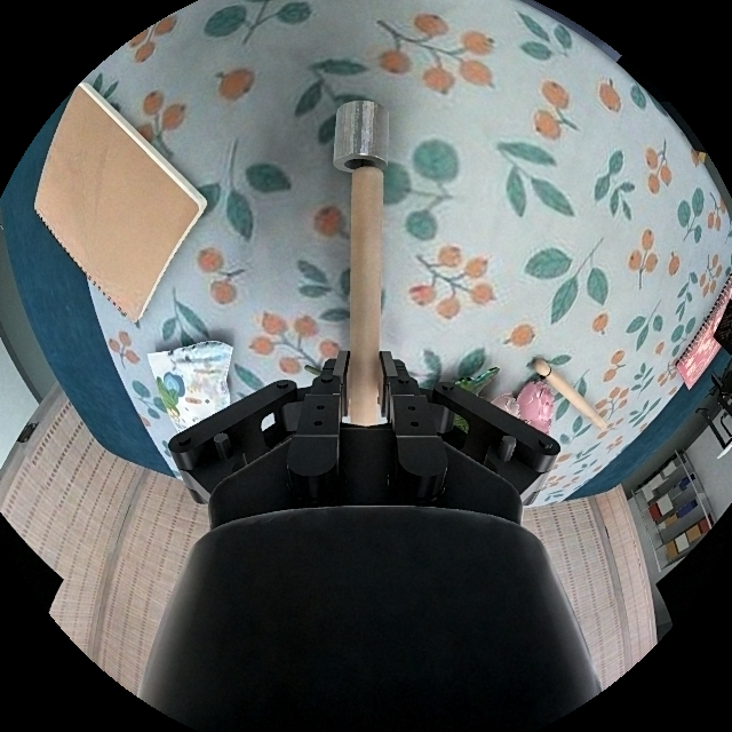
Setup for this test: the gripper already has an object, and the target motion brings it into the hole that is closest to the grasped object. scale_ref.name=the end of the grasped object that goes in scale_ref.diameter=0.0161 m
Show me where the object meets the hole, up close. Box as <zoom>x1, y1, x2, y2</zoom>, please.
<zoom>290, 120, 410, 240</zoom>
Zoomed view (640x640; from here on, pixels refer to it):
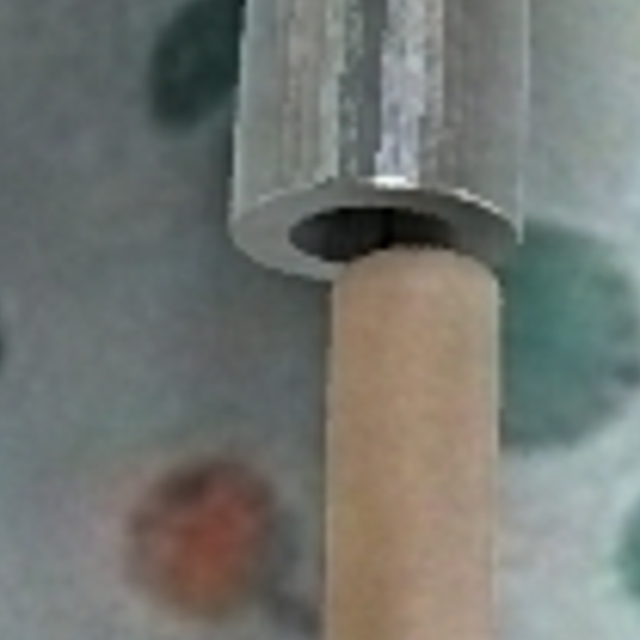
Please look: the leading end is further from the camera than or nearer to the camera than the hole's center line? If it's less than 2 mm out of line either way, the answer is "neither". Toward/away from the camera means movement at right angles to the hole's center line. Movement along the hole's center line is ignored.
neither
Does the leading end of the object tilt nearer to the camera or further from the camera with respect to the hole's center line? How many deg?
Nearer, 3°
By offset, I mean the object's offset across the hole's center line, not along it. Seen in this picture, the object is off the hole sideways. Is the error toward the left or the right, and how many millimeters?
Toward the right, 4.0 mm
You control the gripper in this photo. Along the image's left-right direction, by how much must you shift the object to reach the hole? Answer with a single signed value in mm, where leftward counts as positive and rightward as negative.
+4.0 mm
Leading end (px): [417, 254]
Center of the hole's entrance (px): [375, 238]
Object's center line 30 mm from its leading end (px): [411, 539]
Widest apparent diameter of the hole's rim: 176 px
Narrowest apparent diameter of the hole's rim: 61 px
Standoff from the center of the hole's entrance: 1.8 mm
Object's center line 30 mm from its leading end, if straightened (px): [405, 537]
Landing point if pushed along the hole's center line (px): [417, 238]
